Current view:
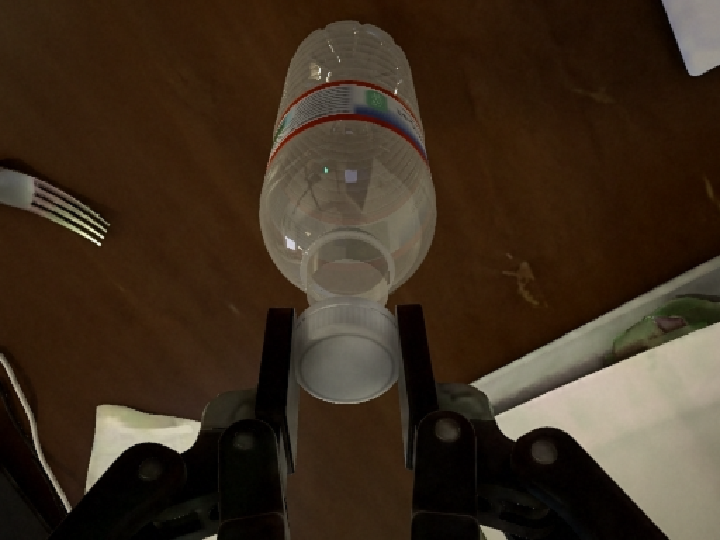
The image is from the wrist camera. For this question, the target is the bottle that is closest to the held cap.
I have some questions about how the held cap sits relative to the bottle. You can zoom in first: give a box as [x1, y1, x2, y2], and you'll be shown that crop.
[230, 180, 490, 440]
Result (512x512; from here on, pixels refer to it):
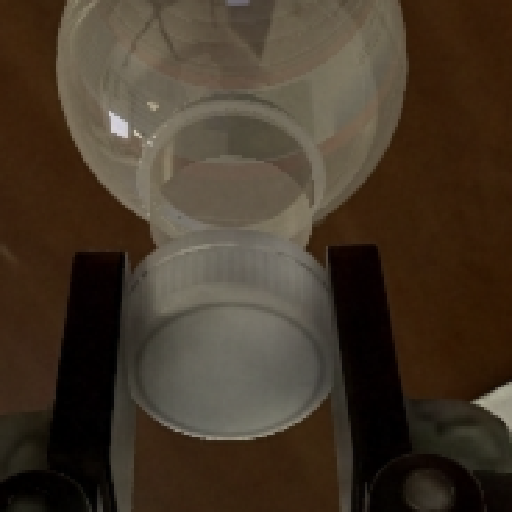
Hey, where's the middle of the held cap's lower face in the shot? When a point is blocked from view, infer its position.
(229, 309)
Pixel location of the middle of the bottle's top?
(230, 222)
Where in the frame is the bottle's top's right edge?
(313, 223)
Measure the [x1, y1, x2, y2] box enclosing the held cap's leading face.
[121, 226, 336, 383]
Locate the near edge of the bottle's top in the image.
(231, 154)
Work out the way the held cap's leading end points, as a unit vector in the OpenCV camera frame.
[-0.02, -0.60, 0.80]
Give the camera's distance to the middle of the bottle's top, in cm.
20.2 cm
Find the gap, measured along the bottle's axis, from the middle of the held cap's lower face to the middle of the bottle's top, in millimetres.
24.9
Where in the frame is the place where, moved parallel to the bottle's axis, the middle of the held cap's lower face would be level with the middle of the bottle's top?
(230, 201)
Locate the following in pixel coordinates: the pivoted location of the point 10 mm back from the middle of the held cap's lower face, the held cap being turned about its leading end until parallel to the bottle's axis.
(228, 359)
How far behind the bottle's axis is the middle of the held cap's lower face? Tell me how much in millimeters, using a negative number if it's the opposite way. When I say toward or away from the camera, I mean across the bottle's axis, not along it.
-4.0
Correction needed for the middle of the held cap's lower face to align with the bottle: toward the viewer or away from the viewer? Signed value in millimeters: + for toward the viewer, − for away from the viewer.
-4.0
